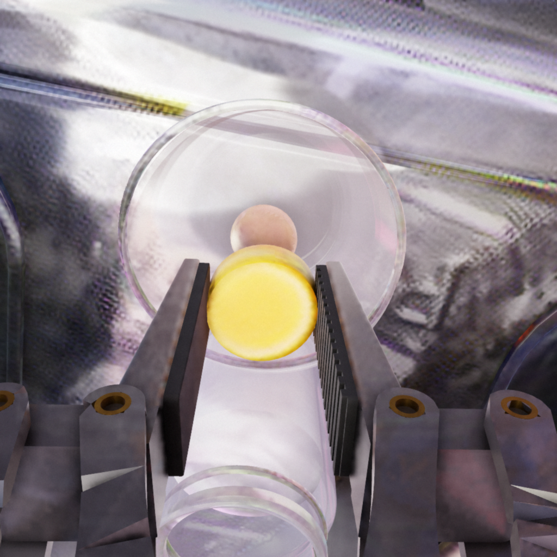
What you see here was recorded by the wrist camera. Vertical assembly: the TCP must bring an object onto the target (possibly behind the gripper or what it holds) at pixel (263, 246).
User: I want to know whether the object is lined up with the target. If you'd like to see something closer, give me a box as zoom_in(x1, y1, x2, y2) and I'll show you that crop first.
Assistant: zoom_in(180, 180, 360, 360)
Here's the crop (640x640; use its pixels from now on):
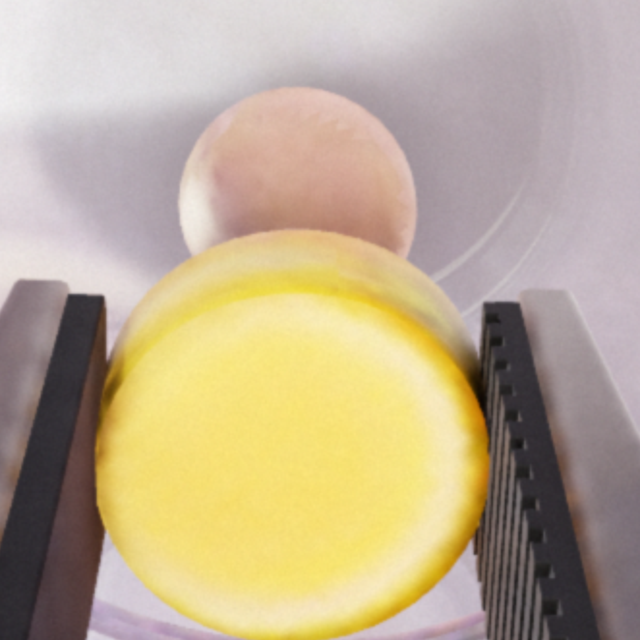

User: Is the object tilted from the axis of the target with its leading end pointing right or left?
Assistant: left

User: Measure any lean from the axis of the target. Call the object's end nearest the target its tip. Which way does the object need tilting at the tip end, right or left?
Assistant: Right

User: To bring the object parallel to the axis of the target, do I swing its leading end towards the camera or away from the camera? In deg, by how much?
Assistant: 3° towards

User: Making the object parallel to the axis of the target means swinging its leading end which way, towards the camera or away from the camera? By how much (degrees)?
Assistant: 3° towards

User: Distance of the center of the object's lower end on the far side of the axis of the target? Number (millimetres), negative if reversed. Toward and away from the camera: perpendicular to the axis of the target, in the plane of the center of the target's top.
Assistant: 2

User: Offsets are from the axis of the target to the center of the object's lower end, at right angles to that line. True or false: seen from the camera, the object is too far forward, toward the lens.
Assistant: False
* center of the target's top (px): (296, 234)
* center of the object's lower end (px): (293, 399)
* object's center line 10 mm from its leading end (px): (290, 449)
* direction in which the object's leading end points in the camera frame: [0.00, -0.38, 0.93]
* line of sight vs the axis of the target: 22°
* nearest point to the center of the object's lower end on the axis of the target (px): (274, 374)
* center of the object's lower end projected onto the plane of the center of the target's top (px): (312, 257)
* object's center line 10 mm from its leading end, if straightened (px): (285, 455)
